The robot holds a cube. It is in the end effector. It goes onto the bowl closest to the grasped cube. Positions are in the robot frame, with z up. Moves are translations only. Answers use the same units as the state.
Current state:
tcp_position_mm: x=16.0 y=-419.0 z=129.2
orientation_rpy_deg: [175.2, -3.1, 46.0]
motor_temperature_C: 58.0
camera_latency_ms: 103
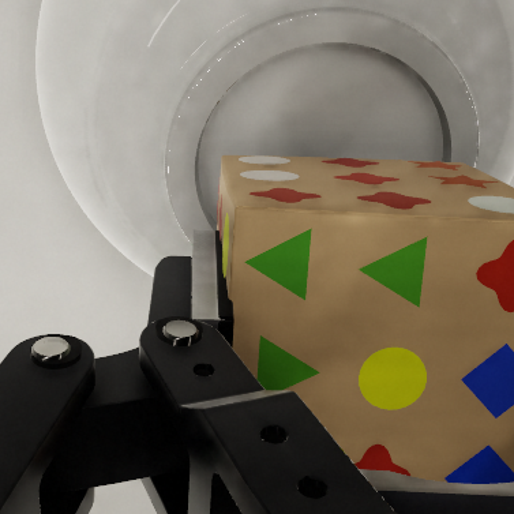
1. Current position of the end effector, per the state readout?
x=16.0 y=-419.0 z=129.2
